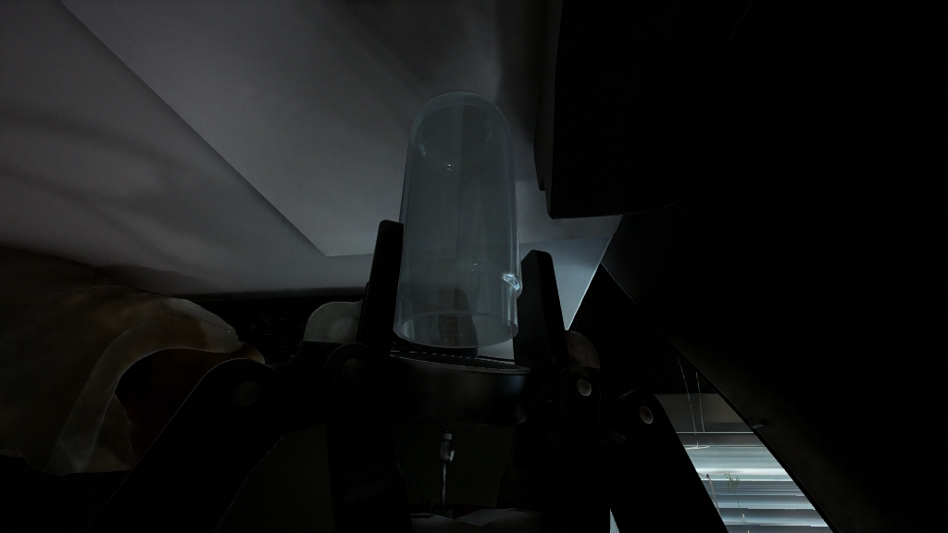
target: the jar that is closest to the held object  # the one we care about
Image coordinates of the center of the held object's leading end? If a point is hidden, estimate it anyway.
[455, 359]
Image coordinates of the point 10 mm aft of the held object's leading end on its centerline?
[450, 395]
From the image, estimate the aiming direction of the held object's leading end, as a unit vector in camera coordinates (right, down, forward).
[0.11, -0.97, 0.21]
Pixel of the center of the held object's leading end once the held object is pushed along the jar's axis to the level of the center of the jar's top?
[455, 332]
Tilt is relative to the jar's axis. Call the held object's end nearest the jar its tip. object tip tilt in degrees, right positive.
5.7
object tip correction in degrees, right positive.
-5.7
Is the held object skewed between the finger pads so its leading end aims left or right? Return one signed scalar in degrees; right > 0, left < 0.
0.3
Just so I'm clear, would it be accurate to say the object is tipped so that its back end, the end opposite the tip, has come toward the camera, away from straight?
No
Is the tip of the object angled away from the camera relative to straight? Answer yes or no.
no
